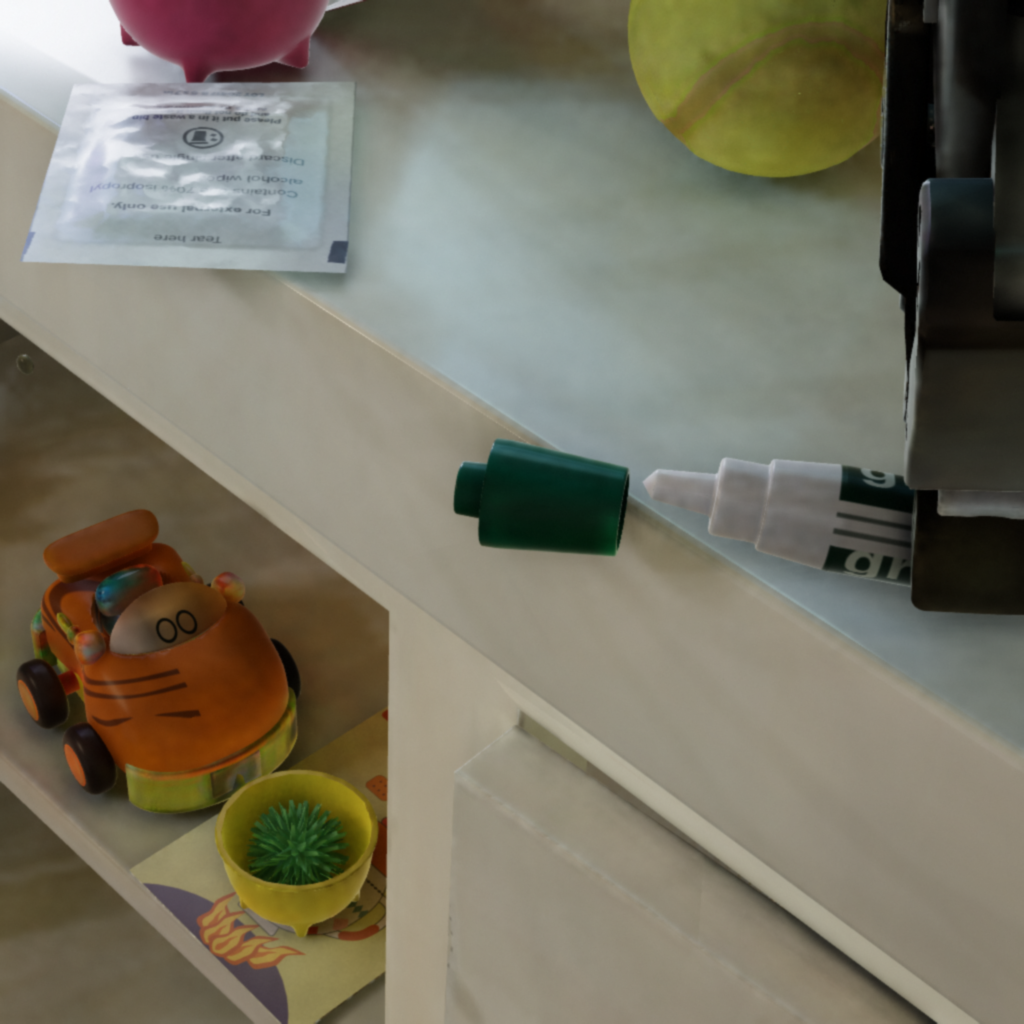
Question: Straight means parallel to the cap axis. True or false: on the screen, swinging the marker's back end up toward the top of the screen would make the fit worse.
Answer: False

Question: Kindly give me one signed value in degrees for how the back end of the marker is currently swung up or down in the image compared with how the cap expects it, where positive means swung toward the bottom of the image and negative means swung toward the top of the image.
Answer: +2°

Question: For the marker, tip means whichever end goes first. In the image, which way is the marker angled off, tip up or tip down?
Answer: Tip up

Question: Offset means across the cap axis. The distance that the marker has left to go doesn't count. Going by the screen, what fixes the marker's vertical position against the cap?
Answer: Bring it lower

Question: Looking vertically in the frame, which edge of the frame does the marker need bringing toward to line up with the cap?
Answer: The bottom edge

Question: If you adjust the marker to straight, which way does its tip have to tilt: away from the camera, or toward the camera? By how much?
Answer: Away from the camera, 4 degrees

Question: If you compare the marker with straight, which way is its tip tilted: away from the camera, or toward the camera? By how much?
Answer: Toward the camera, 4 degrees

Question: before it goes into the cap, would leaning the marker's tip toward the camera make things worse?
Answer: yes

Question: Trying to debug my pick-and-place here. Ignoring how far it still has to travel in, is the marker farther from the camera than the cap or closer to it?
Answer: Closer
